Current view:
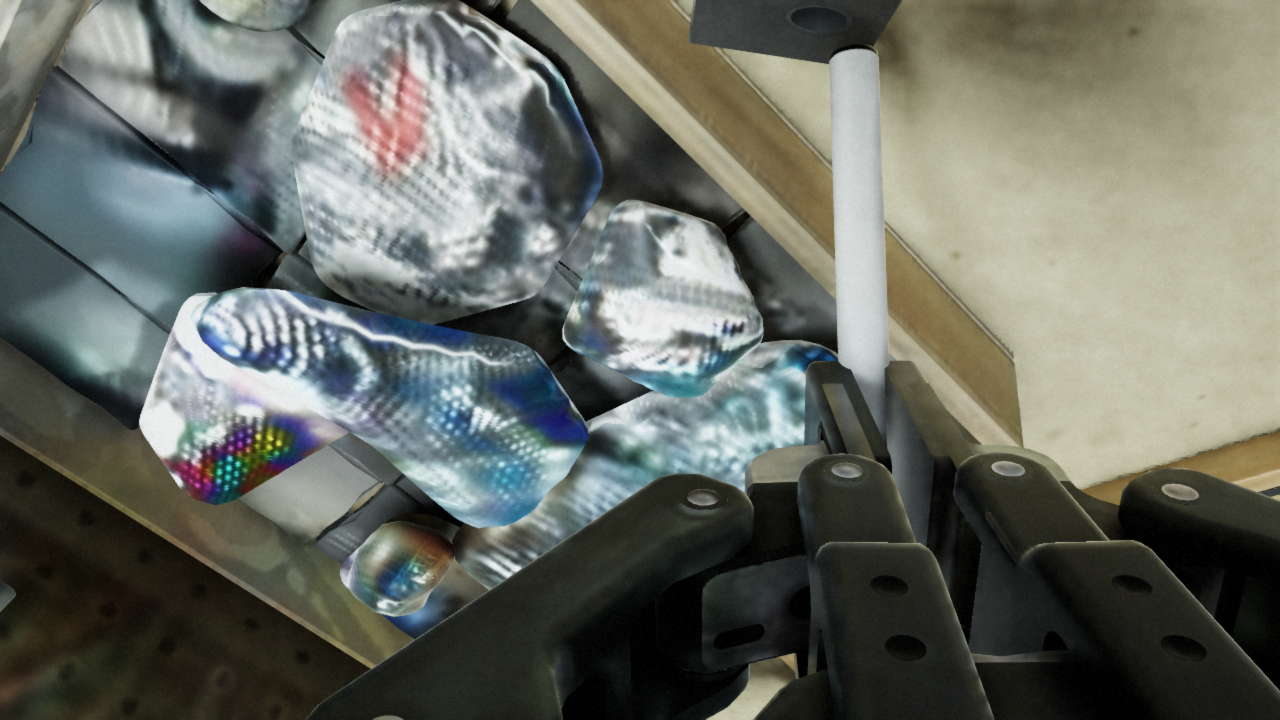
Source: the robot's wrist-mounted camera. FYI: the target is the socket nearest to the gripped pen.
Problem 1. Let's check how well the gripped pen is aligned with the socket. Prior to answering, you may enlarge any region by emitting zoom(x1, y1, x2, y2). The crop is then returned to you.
zoom(770, 0, 1040, 270)
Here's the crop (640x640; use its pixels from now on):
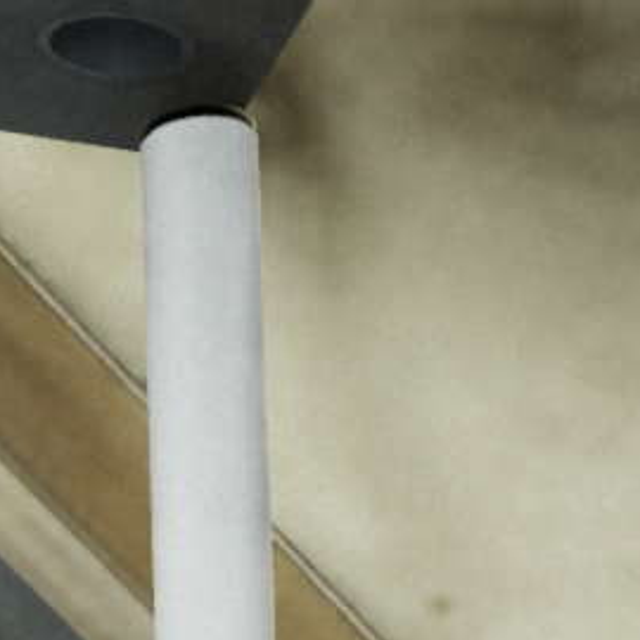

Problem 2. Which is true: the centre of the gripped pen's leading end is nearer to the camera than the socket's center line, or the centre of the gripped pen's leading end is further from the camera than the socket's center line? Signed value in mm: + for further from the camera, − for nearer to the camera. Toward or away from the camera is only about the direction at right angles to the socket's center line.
4.1

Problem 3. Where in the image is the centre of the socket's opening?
x=116, y=46

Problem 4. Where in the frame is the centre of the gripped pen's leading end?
x=198, y=124

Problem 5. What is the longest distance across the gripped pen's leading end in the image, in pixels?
117

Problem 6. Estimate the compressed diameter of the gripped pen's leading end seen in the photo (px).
45

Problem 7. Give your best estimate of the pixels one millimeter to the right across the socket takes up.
14.4

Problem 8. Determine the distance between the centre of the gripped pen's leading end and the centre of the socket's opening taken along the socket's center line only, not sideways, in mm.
3.3

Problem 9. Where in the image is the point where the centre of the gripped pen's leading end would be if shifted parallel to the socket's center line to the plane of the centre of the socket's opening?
x=204, y=79
